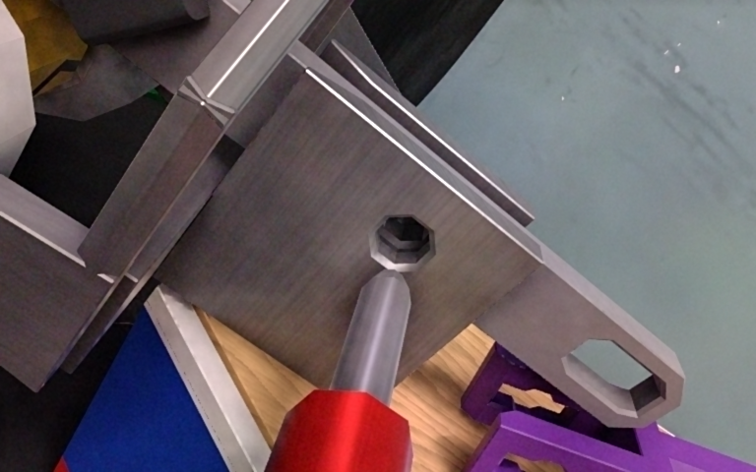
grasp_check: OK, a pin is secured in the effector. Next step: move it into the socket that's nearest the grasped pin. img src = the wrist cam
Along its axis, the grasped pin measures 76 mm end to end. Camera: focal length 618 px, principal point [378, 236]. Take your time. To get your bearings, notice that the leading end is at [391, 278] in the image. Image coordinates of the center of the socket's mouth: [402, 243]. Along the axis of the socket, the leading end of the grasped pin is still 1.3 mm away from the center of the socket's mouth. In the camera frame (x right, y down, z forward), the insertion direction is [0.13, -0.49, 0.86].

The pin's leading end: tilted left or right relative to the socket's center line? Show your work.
Leading end at [391, 278]
30 mm back along its center line: [355, 412]
If it were straight, that would be at [364, 402]
The difference has a component of 7.0 px left
At about 7.53 px/mm, that's 7.0 / 7.53 = 0.9 mm
Its back end leans asin(0.9 / 30) = 2° that way, so its leading end points right
So: right
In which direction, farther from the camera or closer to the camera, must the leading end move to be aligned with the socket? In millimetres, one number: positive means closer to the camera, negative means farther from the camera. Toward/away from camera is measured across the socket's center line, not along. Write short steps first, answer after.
Leading end at [391, 278], socket at [402, 243]
Gap along the axis ≈ 1.3 mm
Pushed straight in, it lands at [392, 274]
Its miss has a component of 31.9 px farther from the camera
Scale that way ≈ 4.9 px/mm
Offset = 31.9 / 4.9 = 6.5 mm
So: +6.5
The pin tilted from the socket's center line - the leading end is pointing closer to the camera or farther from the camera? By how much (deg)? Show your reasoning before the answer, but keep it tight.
Leading end at [391, 278]
30 mm back along its center line: [355, 412]
If it were straight, that would be at [364, 402]
The difference has a component of 12.3 px farther from the camera
At about 5.43 px/mm, that's 12.3 / 5.43 = 2.3 mm
Its back end leans asin(2.3 / 30) = 4° that way, so its leading end points closer to the camera
So: closer, 4°
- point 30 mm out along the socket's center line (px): [378, 360]
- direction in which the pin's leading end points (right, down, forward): [0.18, -0.55, 0.82]
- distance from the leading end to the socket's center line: 6.5 mm
